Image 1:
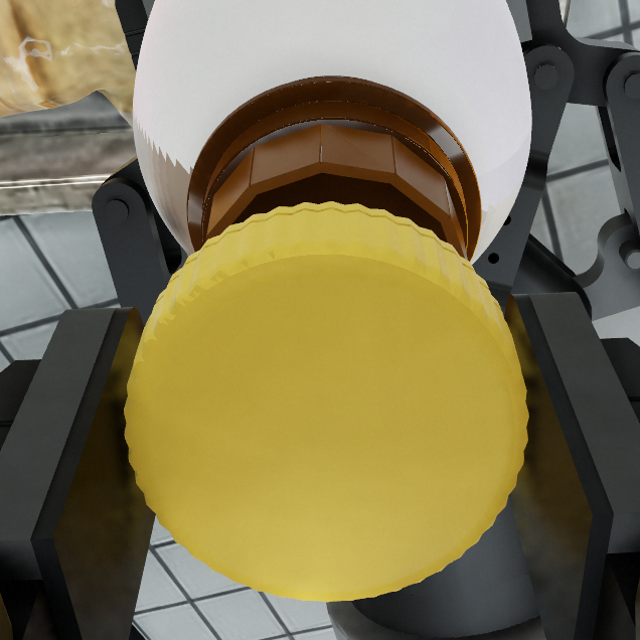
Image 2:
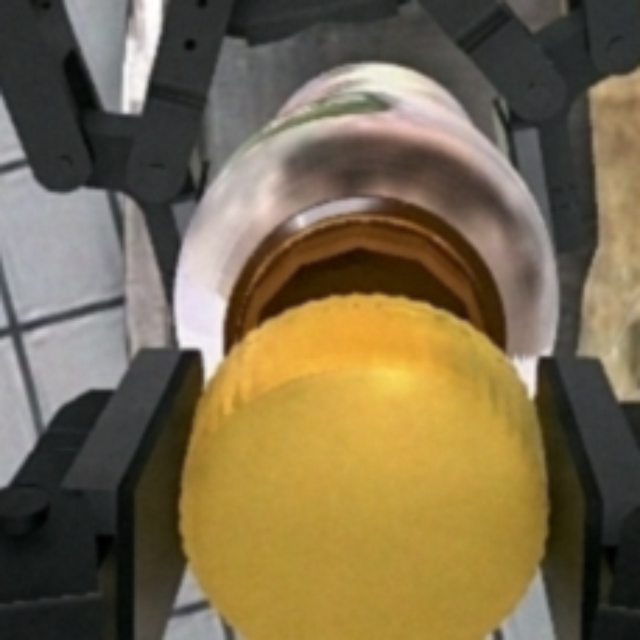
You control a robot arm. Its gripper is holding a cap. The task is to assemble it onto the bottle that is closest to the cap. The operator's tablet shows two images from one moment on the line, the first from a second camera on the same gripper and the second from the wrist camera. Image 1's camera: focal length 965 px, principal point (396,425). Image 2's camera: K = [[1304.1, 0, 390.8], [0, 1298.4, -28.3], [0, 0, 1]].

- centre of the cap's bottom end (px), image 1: (329,385)
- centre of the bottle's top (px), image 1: (335,285)
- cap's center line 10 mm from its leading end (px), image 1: (329,427)
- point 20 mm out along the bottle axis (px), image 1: (336,387)
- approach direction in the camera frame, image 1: [-0.05, -0.68, 0.73]
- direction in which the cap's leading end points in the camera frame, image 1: [-0.06, -0.45, 0.89]
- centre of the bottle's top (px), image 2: (364,367)
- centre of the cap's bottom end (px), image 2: (366,451)
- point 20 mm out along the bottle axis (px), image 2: (362,413)
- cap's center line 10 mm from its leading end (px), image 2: (364,507)
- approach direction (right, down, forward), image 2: [-0.01, 0.03, 1.00]
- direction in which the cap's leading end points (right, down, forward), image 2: [0.00, -0.24, 0.97]
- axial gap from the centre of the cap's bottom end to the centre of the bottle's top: 23.4 mm
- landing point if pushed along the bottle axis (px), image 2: (367,392)
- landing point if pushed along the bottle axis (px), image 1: (330,264)
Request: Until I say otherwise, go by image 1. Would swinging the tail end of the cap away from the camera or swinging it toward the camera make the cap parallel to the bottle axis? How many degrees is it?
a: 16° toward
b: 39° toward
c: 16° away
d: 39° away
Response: c
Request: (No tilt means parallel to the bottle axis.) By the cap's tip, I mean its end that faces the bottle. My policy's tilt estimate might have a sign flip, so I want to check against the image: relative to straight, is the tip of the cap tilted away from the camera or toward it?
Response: The tip is tilted away from the camera.
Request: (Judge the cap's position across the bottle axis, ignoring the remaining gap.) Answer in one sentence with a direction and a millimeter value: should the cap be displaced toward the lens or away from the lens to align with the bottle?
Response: It should be displaced 3.2 mm away from the lens.
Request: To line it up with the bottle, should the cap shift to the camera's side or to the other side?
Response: the other side
